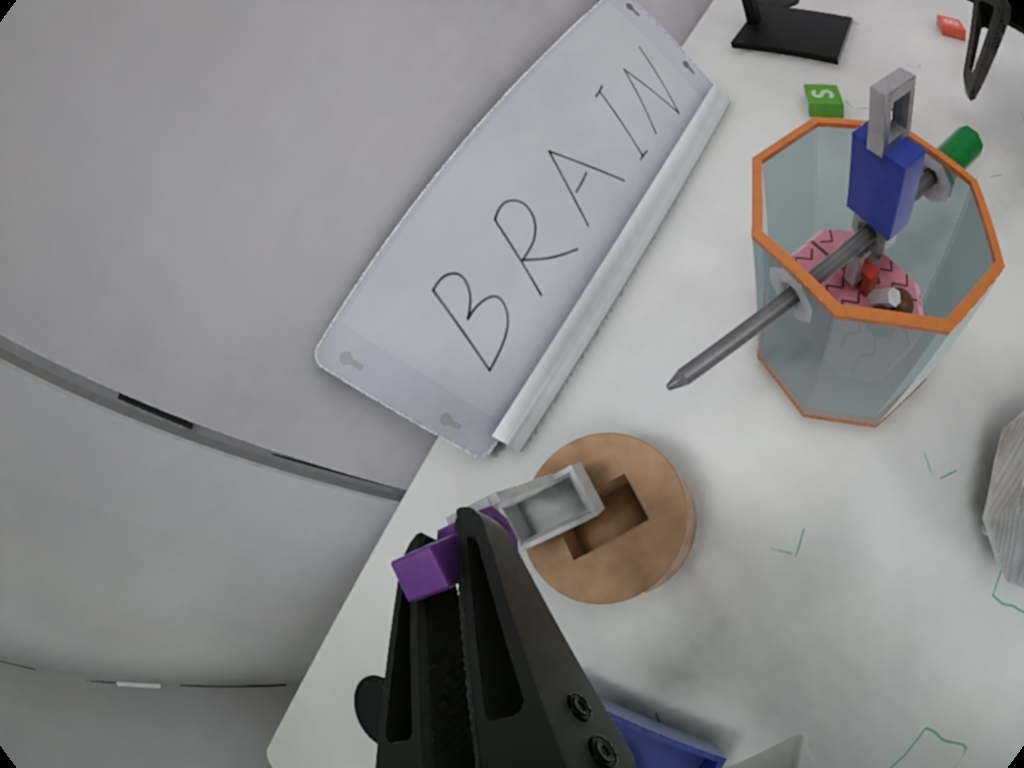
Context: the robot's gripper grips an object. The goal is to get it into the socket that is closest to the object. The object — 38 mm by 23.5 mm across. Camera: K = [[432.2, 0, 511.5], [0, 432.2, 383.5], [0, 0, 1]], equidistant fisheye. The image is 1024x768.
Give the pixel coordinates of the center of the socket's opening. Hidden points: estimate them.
x=599, y=517
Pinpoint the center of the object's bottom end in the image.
x=556, y=504
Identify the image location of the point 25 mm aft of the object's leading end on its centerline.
x=537, y=514
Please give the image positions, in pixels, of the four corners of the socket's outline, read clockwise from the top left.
x=552, y=514, x=623, y=472, x=649, y=518, x=573, y=560
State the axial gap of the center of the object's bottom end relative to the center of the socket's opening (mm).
9.6 mm
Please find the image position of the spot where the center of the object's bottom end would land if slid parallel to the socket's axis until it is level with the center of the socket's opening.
x=564, y=506
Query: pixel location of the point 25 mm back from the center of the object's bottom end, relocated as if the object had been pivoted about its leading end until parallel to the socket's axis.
x=530, y=496
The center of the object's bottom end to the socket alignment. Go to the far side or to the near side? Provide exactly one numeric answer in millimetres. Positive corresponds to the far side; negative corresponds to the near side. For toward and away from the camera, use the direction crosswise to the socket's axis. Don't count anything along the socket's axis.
-17.8
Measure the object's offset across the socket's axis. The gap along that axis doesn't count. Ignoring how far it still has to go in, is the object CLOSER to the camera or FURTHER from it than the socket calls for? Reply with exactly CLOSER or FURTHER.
FURTHER
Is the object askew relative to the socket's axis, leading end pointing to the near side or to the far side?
far side
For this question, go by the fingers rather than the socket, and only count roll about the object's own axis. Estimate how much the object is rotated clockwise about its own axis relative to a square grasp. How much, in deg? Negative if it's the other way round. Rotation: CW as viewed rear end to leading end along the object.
5
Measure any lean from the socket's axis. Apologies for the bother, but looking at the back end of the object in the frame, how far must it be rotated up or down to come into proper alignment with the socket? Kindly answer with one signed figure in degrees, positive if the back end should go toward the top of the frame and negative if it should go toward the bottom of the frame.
+14°
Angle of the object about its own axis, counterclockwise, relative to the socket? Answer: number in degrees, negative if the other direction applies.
-3
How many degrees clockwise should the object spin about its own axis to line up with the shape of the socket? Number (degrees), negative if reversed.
-3
